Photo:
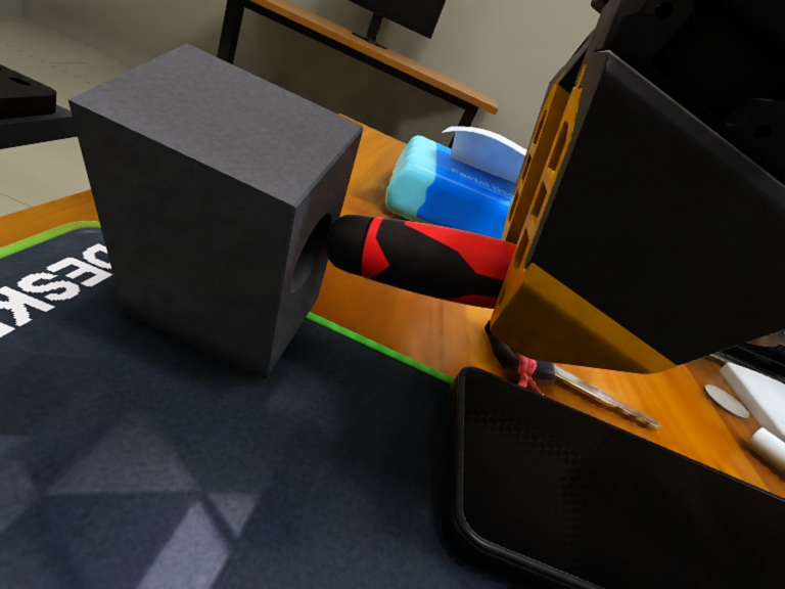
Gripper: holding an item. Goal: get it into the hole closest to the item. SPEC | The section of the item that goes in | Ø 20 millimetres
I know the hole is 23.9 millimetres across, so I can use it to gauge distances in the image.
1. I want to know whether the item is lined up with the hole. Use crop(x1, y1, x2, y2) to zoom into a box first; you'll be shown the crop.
crop(190, 110, 540, 460)
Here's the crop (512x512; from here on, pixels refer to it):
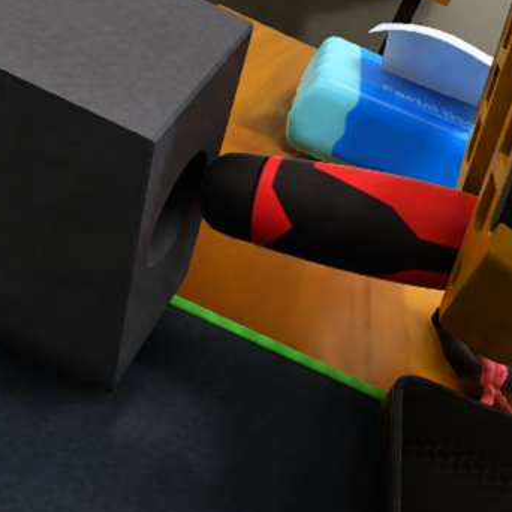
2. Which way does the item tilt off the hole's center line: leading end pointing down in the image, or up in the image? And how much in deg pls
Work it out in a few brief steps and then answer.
Leading end at (203, 187)
50 mm back along its center line: (450, 242)
If it were straight, that would be at (428, 293)
The difference has a component of 53.7 px up in the image
At about 5.11 px/mm, that's 53.7 / 5.11 = 10.5 mm
Its rear end leans asin(10.5 / 50) = 12° that way, so its leading end points down in the image
Final answer: down, 12 degrees
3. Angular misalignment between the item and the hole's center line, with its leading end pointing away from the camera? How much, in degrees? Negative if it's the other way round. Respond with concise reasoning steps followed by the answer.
If it were straight, the item would be seen about 80° from end-on
It's seen about 73° from end-on
Its rear end leans 80 - 73 = 7° toward the camera, so its leading end points away from the camera
Final answer: +7
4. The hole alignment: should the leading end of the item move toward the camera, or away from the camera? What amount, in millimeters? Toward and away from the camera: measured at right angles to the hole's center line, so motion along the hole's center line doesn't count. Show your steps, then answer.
Leading end at (203, 187), hole at (178, 208)
Gap along the axis ≈ 0.9 mm
Pushed straight in, it lands at (199, 185)
Its miss has a component of 9.9 px away from the camera
Scale that way ≈ 1.01 px/mm
Offset = 9.9 / 1.01 = 9.8 mm
Final answer: toward, 9.8 mm
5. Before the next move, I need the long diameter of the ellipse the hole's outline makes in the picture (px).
128 px
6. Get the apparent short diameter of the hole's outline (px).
26 px
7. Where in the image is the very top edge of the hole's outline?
(205, 150)
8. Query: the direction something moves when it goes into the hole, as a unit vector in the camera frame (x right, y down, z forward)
[-0.90, -0.43, 0.01]
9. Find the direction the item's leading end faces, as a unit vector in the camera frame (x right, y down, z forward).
[-0.96, -0.23, 0.14]
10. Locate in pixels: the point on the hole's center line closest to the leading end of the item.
(182, 210)
